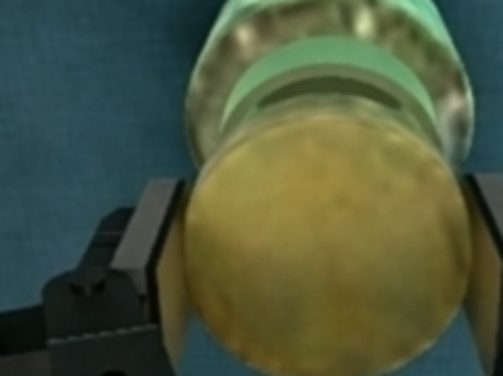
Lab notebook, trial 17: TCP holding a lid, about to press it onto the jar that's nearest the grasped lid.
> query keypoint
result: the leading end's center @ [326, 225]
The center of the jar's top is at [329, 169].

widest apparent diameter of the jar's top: 230 px
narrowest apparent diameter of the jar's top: 200 px
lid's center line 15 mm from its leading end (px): [327, 261]
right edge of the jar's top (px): [444, 170]
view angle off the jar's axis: 29 degrees
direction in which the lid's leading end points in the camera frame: [0.04, -0.31, 0.95]
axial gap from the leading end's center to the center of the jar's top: 13.9 mm
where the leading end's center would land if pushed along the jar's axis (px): [326, 185]
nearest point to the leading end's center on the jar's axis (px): [328, 208]
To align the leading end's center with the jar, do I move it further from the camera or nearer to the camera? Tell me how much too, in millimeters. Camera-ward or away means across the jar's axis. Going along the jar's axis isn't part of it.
nearer, 3.5 mm
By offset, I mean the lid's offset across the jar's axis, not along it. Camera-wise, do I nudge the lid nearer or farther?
nearer
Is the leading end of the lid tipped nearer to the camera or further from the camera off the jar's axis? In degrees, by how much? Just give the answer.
further, 10 degrees
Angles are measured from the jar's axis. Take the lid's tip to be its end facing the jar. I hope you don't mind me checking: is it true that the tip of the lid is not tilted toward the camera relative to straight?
Yes
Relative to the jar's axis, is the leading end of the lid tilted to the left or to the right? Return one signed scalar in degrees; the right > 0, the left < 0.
-1
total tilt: 10 degrees
